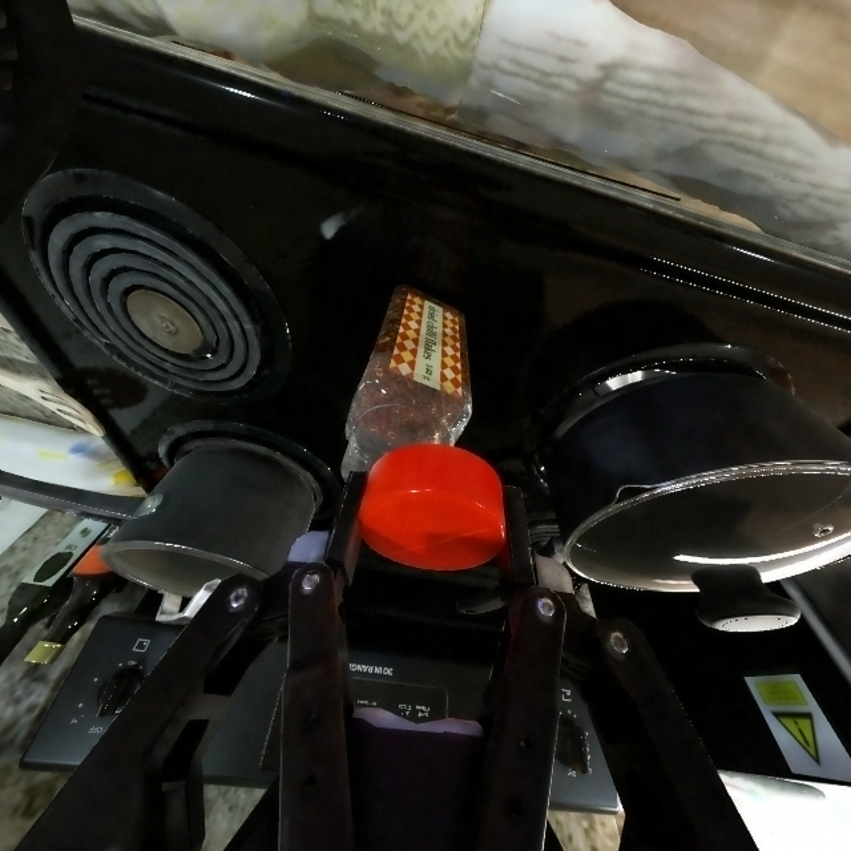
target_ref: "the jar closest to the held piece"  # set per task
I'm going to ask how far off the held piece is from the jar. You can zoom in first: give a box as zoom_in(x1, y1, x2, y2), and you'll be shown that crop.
zoom_in(160, 310, 530, 680)
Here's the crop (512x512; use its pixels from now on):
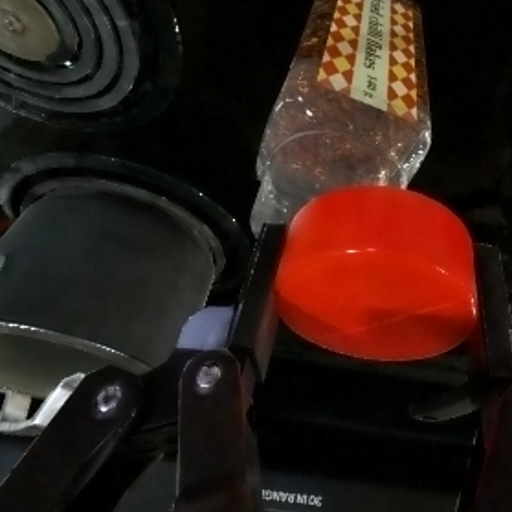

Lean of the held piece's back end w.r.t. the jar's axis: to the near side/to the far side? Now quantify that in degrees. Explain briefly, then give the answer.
If it were straight, the held piece would be seen about 57° from end-on
It's seen about 53° from end-on
Its back end leans 57 - 53 = 4° to the near side, so its leading end points to the far side
So: 4° to the near side

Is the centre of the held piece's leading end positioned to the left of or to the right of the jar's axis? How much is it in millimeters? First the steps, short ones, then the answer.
Leading end at (378, 249), jar at (326, 234)
Gap along the axis ≈ 7.1 mm
Pushed straight on, it lands at (379, 230)
Its miss has a component of 52.5 px right
Scale that way ≈ 3.09 px/mm
Offset = 52.5 / 3.09 = 17.0 mm
So: 17.0 mm right

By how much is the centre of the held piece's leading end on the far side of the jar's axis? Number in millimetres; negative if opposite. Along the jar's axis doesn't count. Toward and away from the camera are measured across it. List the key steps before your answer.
Leading end at (378, 249), jar at (326, 234)
Gap along the axis ≈ 7.1 mm
Pushed straight on, it lands at (379, 230)
Its miss has a component of 10.2 px to the near side
Scale that way ≈ 1.81 px/mm
Offset = 10.2 / 1.81 = 5.6 mm
So: -5.6

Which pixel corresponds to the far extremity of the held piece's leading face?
(369, 298)

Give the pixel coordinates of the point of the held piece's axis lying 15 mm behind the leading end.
(374, 293)

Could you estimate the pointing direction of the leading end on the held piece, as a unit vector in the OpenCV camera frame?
[0.10, -0.65, 0.75]

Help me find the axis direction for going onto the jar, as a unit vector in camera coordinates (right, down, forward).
[0.07, -0.70, 0.71]

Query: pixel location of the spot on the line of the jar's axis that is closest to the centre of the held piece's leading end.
(323, 253)
